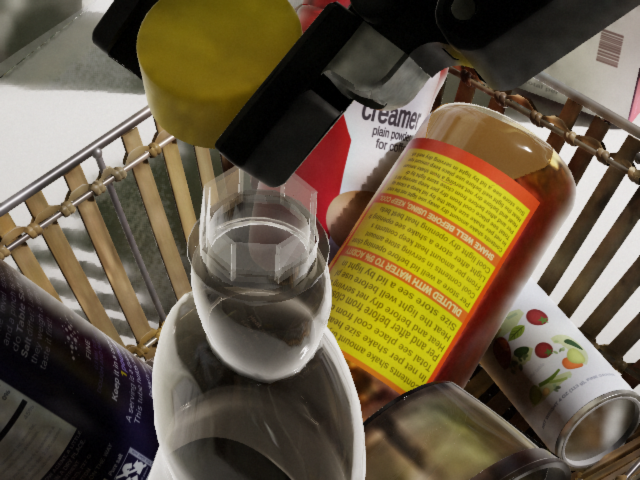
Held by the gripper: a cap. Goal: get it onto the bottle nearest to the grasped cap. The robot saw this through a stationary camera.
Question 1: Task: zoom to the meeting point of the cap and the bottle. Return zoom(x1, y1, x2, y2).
zoom(0, 10, 350, 360)
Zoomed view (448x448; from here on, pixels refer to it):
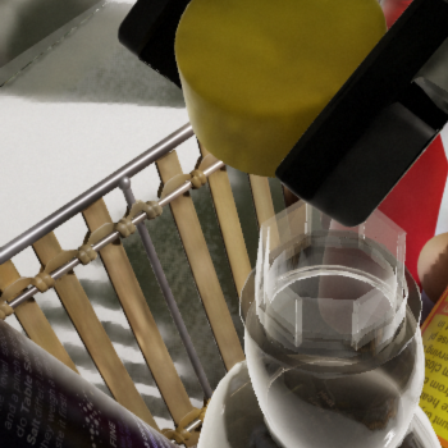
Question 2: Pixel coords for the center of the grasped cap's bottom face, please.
(290, 97)
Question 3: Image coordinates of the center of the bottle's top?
(332, 249)
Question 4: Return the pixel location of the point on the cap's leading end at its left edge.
(186, 102)
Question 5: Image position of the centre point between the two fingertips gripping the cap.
(228, 141)
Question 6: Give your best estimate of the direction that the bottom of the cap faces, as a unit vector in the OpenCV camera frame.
[0.04, 0.56, 0.83]
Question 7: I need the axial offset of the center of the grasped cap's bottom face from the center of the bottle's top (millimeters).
41.2
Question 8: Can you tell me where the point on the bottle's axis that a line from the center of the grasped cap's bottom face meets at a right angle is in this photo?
(334, 80)
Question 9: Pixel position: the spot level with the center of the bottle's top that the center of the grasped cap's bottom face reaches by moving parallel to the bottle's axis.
(292, 265)
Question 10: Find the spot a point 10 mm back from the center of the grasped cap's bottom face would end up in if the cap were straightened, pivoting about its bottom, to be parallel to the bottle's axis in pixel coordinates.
(289, 50)
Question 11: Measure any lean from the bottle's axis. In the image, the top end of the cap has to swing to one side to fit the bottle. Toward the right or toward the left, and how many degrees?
Toward the right, 5.0°
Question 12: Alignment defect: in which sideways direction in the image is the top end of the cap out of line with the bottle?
Left
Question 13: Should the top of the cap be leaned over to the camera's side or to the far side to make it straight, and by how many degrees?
To the far side, 7.7 degrees.
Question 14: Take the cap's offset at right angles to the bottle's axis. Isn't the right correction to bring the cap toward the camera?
No
